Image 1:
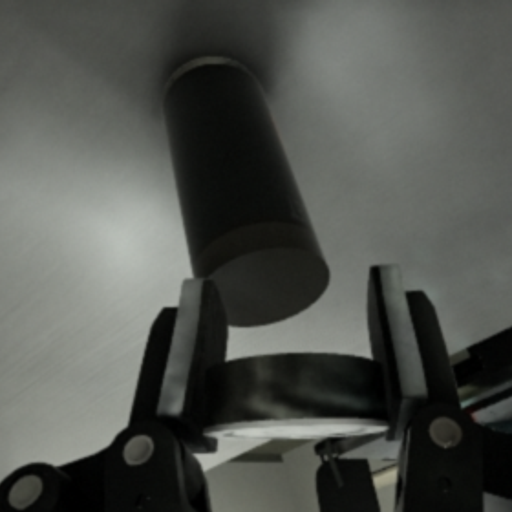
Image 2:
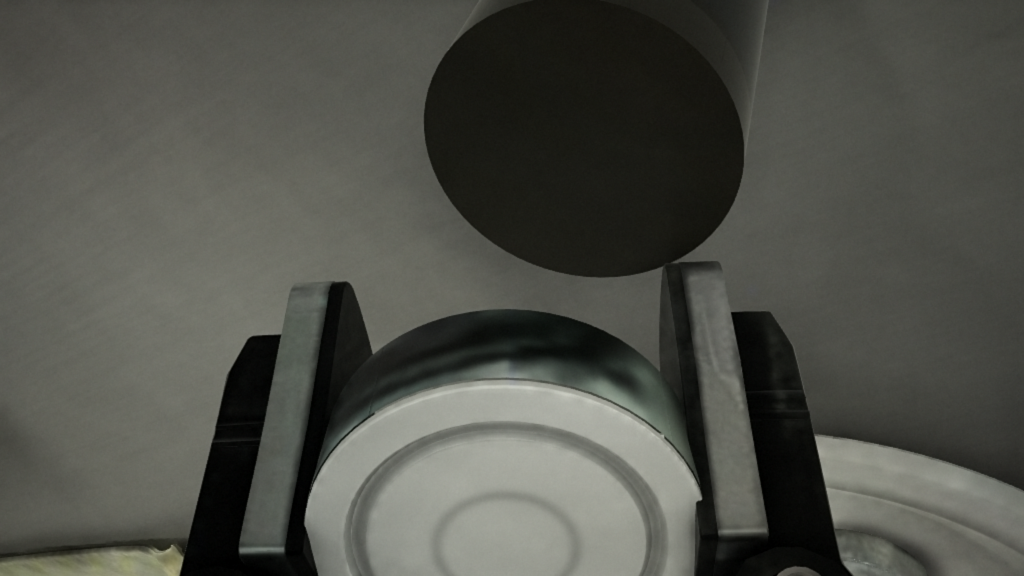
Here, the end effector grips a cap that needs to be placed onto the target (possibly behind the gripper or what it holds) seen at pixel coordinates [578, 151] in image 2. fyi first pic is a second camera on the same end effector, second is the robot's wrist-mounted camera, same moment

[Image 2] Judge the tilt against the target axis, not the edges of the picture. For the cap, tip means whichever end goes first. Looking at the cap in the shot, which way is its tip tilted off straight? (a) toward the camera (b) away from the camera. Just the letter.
b
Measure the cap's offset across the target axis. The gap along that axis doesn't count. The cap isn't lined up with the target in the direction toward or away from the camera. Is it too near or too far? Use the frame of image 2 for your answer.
Too far
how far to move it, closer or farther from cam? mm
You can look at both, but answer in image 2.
closer, 18.0 mm
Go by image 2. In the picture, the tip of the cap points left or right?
left
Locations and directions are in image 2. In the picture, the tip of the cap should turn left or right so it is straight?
right
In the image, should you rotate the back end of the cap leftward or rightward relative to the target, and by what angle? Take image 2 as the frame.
Leftward, 10.4°
